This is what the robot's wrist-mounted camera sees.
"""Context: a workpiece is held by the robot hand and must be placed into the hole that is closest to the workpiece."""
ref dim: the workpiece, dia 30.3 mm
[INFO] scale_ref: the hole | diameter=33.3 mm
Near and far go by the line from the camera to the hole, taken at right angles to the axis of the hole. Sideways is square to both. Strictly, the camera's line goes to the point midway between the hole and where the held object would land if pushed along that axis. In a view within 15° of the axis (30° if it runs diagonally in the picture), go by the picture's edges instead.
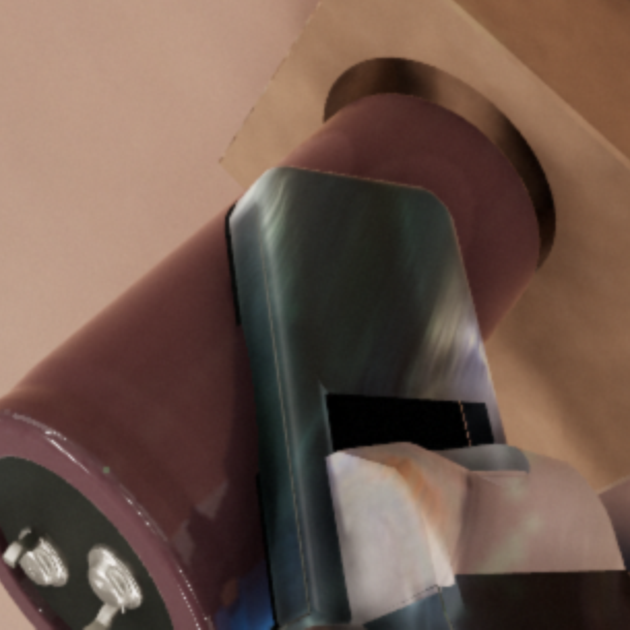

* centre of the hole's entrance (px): (431, 175)
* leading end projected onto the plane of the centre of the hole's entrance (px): (441, 185)
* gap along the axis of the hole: 3.6 mm

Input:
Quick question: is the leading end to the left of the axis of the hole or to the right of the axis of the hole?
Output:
right

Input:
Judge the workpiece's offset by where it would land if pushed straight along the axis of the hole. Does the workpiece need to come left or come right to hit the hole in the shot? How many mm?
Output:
Left, 1.7 mm
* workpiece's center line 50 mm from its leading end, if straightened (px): (138, 509)

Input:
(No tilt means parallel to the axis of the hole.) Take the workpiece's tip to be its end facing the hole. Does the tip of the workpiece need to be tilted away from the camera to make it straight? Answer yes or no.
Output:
no

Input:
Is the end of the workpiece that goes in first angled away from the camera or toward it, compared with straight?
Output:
away
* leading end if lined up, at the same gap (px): (416, 191)

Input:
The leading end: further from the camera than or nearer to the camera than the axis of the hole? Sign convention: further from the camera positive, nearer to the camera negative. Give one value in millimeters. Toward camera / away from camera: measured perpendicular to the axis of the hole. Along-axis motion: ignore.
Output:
+0.1
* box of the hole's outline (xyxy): [323, 57, 555, 287]
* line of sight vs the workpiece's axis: 45.0 deg
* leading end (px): (426, 202)
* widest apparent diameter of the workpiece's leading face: 257 px
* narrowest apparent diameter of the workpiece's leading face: 177 px
